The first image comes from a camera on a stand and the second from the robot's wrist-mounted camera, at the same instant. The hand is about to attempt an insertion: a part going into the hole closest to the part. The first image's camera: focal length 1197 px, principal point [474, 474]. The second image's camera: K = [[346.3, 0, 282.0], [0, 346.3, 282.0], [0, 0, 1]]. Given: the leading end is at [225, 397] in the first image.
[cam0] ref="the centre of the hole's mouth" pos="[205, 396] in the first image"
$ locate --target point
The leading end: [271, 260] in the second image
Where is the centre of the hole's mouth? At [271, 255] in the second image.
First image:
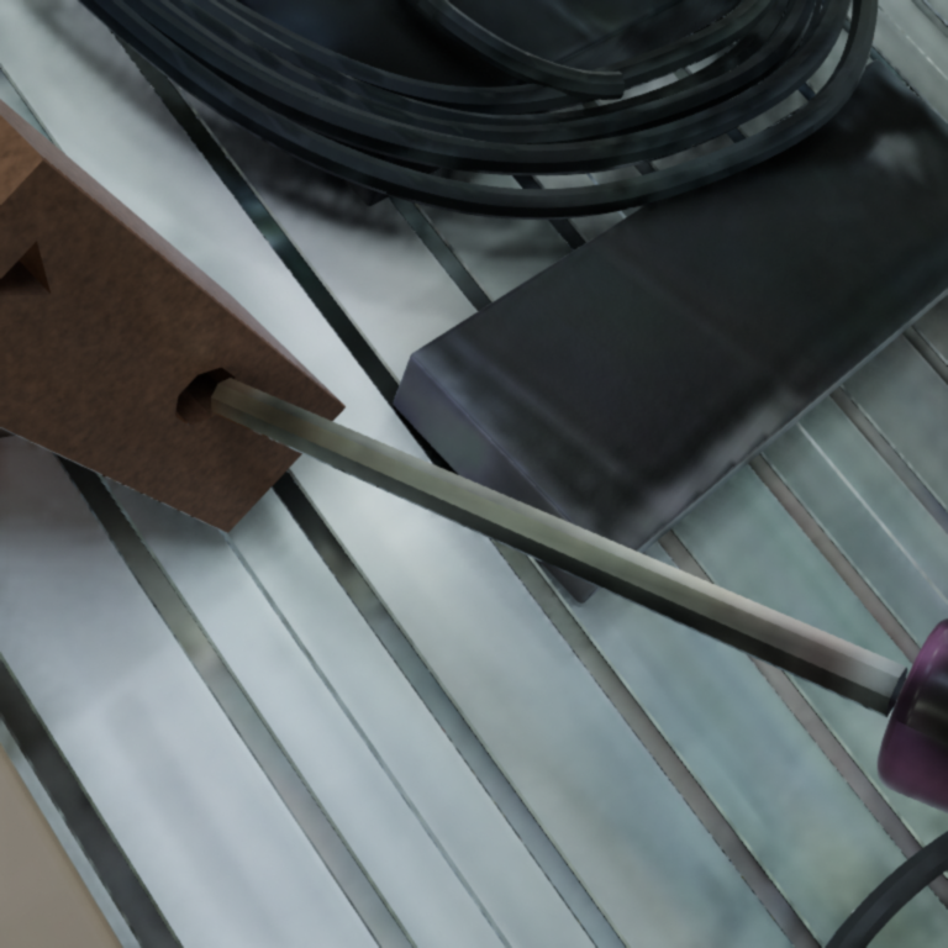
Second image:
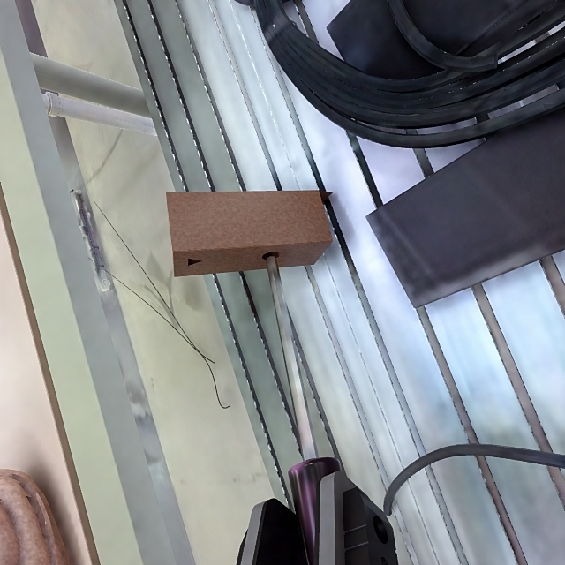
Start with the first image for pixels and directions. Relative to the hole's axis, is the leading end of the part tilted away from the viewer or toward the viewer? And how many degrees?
9° away

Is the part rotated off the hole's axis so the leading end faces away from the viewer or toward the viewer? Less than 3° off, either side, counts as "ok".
Away

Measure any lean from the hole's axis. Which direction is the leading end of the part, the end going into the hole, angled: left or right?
left

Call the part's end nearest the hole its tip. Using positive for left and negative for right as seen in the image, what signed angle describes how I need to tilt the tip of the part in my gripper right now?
-17°

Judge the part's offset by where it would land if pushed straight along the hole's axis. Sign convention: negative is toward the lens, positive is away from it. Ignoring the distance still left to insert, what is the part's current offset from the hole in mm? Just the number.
-1.5

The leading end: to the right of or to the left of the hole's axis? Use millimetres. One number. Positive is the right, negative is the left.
+2.0

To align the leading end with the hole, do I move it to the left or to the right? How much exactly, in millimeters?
2.0 mm left
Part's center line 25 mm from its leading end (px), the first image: [356, 455]
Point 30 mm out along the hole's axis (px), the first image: [332, 528]
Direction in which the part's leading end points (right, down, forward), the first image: [-0.81, -0.34, 0.48]
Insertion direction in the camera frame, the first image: [-0.67, -0.63, 0.40]
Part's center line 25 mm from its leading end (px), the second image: [278, 296]
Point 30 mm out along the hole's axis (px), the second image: [282, 307]
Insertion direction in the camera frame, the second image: [-0.21, -0.92, 0.33]
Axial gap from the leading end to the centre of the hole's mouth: 3.5 mm
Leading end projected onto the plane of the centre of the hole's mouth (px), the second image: [269, 254]
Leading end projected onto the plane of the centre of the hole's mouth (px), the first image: [211, 382]

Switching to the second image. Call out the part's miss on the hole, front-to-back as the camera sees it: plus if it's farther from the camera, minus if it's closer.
-2.5 mm

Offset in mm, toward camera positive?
2.5 mm
